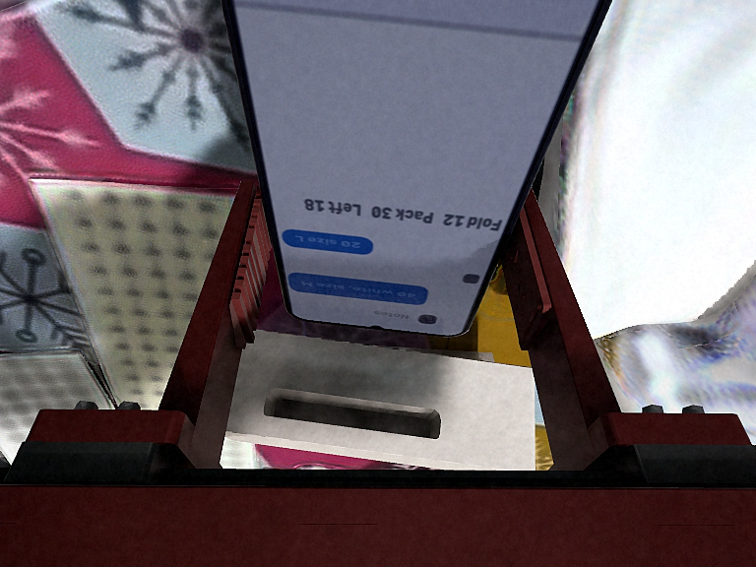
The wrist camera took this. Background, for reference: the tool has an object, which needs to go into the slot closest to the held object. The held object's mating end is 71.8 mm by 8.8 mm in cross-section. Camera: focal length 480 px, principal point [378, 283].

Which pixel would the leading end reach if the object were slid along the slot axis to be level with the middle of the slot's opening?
[373, 340]

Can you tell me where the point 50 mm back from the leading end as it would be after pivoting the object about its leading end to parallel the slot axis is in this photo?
[385, 270]

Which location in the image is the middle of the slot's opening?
[353, 412]

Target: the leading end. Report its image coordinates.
[376, 322]

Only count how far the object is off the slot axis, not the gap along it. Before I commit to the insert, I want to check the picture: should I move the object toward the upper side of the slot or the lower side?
Move it toward the lower side in the picture.

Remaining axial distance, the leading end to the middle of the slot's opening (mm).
Unclear from nearly end-on: roughly 23 to 46 mm. A look from the side would settle it.

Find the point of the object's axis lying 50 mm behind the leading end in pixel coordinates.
[384, 244]

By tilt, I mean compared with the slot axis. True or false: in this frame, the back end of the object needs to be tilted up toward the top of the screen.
False

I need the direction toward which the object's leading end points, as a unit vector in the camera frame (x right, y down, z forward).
[-0.05, 0.56, 0.83]

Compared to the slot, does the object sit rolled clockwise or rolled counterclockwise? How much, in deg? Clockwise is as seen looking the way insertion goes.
counterclockwise, 1°
